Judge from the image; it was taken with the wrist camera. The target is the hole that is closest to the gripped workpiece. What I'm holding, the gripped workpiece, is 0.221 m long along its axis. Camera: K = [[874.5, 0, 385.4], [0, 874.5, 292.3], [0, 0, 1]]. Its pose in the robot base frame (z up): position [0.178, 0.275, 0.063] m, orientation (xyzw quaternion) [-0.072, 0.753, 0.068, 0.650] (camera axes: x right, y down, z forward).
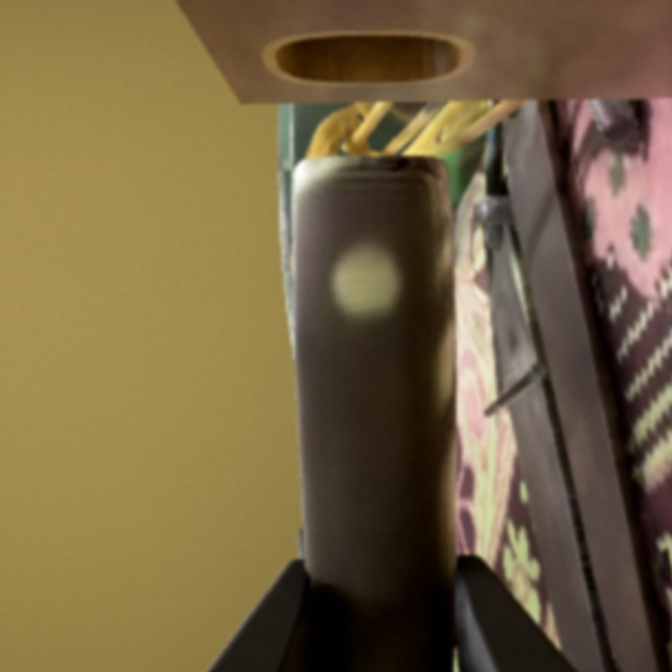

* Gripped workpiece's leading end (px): [371, 158]
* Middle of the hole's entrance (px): [369, 61]
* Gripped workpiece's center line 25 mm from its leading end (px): [376, 365]
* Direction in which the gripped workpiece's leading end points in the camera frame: [-0.02, -1.00, -0.08]
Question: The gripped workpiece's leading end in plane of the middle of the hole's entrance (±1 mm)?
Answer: No
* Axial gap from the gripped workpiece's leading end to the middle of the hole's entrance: 9 mm
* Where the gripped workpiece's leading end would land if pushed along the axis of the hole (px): [370, 81]
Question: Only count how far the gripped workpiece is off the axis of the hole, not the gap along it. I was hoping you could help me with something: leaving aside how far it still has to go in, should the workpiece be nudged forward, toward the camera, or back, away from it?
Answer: forward
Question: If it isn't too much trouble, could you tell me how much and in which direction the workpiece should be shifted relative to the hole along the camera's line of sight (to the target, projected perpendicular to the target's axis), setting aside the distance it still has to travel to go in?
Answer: 8 mm toward the camera
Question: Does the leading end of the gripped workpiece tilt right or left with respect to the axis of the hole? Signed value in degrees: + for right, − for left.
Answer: -1
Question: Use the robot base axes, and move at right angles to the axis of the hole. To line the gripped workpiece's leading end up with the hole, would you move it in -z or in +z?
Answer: +z
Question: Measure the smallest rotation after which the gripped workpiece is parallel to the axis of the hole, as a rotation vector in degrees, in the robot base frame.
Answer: [1, 0, 7]
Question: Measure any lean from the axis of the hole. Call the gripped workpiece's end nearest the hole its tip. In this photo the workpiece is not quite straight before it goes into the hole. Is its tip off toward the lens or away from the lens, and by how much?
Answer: Toward the lens, 7°
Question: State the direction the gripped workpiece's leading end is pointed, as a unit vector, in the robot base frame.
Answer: [0.12, -0.99, 0.02]
